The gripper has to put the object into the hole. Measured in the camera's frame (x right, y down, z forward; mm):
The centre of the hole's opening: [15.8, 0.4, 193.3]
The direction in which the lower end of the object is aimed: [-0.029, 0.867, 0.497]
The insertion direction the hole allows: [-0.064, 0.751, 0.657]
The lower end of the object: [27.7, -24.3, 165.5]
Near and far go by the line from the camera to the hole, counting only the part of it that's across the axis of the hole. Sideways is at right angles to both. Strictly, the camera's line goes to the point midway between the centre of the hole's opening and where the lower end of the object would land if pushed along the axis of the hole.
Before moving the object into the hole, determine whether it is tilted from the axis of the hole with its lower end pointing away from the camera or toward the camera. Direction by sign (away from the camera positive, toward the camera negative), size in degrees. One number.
-11
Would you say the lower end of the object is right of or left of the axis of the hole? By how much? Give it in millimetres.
10.3 mm right
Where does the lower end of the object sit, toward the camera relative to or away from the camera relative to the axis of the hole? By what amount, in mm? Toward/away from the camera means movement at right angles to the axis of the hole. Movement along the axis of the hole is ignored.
2.8 mm toward
